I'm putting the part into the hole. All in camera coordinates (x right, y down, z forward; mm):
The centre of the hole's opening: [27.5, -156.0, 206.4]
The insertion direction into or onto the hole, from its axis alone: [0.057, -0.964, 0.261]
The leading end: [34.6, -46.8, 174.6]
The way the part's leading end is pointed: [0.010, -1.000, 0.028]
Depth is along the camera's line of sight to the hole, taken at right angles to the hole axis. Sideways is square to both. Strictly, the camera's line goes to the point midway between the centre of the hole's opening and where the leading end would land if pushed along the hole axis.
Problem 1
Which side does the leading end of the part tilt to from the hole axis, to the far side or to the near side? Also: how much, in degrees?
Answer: Near side, 14°
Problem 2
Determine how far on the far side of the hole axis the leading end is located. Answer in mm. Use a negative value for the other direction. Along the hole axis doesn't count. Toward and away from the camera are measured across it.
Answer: 0
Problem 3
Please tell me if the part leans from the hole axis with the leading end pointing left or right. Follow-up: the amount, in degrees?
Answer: Left, 1°
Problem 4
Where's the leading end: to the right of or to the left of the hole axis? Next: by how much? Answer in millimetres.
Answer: Right, 14 mm
